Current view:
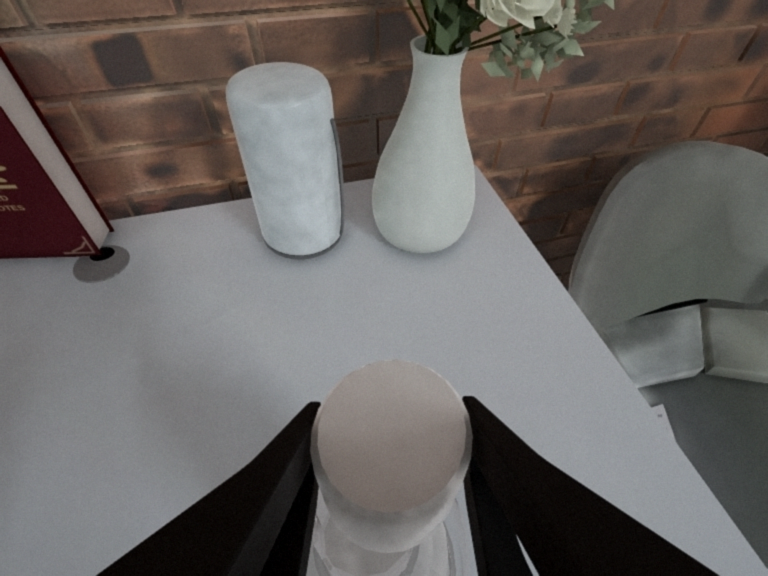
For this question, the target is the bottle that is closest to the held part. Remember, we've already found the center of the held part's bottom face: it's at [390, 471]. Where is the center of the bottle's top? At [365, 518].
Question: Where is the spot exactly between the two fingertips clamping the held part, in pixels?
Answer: [391, 418]
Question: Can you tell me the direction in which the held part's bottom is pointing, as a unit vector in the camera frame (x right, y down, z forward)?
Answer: [0.00, 0.65, 0.76]
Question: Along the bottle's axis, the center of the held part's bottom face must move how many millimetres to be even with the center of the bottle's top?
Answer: Can't tell exactly from nearly end-on: about 10 to 25 mm. A look from the side would settle it.
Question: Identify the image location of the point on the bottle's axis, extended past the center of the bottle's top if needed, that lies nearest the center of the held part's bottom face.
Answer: [364, 498]
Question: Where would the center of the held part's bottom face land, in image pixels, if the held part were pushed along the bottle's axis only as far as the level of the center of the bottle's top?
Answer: [388, 494]
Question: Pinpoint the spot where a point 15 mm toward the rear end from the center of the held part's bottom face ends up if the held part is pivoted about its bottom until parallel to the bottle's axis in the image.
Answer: [391, 452]
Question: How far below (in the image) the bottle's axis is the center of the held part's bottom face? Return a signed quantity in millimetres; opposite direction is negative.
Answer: -6.6
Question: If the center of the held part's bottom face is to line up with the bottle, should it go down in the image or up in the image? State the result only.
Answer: Down
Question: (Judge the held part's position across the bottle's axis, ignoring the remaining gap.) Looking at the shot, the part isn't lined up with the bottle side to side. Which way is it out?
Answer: Right
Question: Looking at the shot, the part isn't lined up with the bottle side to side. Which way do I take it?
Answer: Left
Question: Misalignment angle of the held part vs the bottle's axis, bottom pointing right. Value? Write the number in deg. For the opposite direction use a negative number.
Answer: +1
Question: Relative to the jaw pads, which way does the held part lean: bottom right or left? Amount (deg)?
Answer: 0 degrees
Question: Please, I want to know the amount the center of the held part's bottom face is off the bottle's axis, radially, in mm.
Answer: 9.5
